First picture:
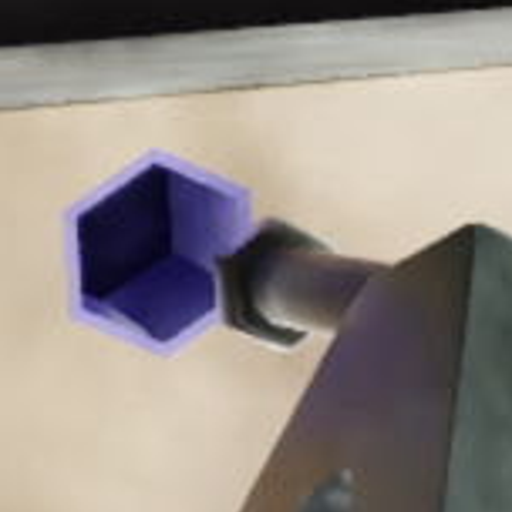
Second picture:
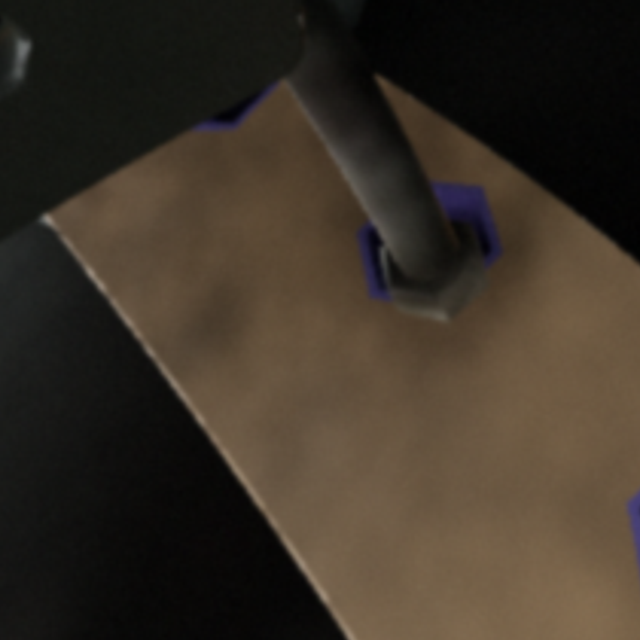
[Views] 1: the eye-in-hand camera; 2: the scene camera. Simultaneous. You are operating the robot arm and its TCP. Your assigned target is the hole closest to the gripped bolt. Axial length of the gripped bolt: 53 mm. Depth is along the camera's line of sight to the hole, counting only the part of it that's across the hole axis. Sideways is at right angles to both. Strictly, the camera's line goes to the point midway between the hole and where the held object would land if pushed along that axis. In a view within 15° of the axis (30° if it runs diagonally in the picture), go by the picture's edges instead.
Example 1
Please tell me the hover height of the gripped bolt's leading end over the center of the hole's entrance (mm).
3.2 mm
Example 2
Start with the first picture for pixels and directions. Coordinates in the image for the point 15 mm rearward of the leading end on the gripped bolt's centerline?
[348, 298]
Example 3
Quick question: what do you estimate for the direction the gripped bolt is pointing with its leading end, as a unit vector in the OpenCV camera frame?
[-0.39, -0.04, 0.92]
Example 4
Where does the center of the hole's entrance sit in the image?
[160, 253]
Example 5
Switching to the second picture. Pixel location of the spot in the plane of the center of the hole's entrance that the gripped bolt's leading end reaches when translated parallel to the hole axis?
[454, 298]
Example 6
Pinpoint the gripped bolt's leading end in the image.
[441, 280]
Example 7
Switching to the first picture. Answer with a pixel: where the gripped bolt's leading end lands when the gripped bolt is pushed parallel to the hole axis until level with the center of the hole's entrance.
[251, 274]
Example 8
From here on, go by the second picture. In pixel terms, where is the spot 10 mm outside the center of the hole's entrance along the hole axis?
[380, 180]
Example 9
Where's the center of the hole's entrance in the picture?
[426, 241]
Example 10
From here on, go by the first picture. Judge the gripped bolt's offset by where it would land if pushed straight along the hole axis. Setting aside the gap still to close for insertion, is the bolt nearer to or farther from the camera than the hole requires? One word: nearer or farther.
farther
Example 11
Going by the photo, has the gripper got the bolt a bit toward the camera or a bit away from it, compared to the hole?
A bit away from the camera, 6.8 mm.
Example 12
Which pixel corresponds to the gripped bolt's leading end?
[266, 282]
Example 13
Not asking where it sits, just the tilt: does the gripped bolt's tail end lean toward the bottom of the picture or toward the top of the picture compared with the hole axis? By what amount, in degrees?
up, 6 degrees
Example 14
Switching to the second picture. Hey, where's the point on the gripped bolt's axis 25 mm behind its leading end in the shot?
[330, 77]
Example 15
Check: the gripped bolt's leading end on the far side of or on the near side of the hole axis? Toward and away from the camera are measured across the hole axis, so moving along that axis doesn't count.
near side
